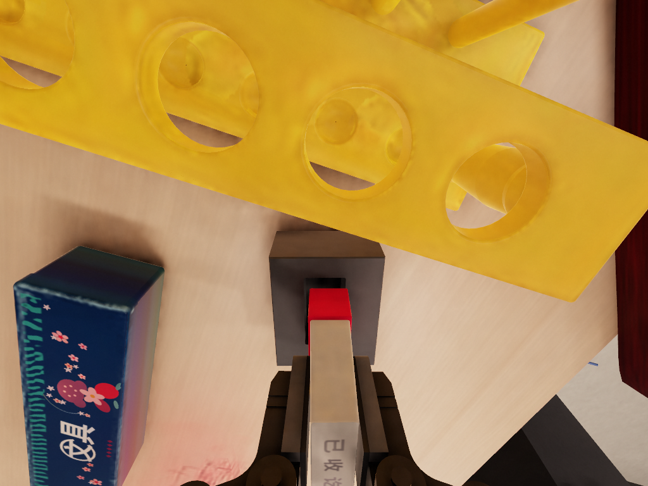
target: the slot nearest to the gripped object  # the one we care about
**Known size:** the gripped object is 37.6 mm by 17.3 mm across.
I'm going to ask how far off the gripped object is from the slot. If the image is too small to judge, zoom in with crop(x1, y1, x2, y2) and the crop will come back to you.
crop(200, 196, 490, 486)
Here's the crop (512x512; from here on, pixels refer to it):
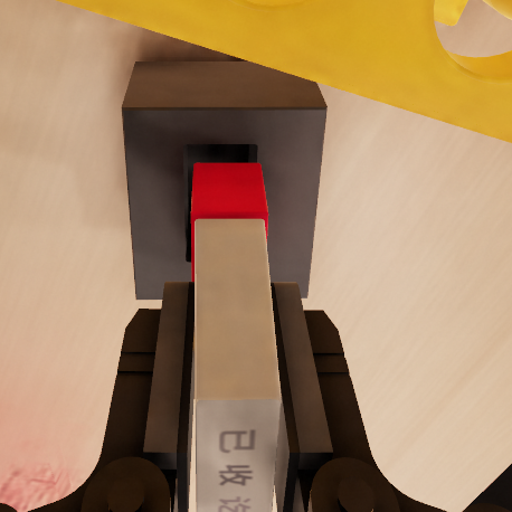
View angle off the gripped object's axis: 37.8 degrees
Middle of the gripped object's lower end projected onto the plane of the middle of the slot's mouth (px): [225, 212]
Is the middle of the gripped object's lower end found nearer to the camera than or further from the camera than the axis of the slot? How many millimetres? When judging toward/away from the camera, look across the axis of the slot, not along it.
2.3 mm further
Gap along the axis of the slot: 3.7 mm
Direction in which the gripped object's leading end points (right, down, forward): [-0.01, -0.40, 0.92]
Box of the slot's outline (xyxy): [183, 144, 257, 262]
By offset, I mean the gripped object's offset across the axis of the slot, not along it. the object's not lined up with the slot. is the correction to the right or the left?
to the left
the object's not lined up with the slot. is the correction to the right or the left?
to the left
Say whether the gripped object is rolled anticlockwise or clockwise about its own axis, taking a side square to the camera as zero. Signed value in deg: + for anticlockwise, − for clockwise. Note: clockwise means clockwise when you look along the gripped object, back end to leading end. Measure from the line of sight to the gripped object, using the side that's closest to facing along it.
-2.7
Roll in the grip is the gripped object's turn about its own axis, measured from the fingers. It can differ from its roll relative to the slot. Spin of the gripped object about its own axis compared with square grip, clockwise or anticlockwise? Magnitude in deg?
0.6 degrees anticlockwise
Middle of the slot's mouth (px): [219, 206]
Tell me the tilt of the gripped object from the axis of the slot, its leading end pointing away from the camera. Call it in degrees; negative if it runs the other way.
1.4
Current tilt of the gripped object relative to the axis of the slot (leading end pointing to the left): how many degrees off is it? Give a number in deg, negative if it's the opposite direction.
-0.4
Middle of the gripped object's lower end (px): [226, 221]
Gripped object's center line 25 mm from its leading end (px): [228, 290]
